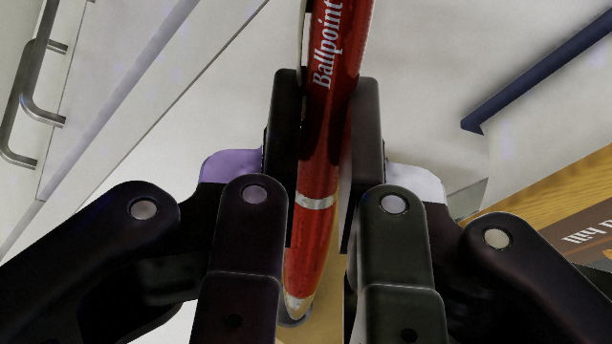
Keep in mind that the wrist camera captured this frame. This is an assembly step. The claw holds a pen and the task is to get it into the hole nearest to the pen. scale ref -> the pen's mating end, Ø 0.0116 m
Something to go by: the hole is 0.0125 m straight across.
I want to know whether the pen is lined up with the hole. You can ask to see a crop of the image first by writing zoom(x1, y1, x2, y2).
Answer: zoom(230, 204, 370, 344)
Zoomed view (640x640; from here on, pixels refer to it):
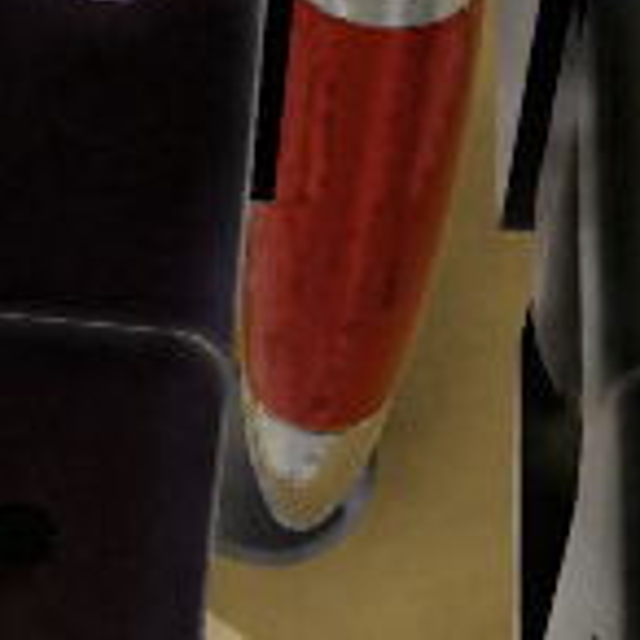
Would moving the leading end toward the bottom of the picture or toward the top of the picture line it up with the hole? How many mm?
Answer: 3.7 mm up
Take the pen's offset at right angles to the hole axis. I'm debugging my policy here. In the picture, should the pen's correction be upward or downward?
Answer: Upward
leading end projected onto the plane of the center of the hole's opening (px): (298, 514)
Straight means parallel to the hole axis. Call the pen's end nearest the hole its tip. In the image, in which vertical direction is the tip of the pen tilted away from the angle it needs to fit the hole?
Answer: Down
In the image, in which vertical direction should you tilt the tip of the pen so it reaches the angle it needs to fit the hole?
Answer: Up
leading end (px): (298, 509)
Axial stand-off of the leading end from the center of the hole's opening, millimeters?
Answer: Can't tell exactly from nearly end-on: probably 0 to 17 mm. A side view would help.
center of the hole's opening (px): (271, 461)
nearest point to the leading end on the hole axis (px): (271, 456)
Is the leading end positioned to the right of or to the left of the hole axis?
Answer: right
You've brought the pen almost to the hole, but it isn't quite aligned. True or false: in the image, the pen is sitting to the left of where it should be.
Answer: False
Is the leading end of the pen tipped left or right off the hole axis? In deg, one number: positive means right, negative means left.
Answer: -4
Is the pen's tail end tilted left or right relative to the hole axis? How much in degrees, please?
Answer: 4° right
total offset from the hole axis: 4.1 mm
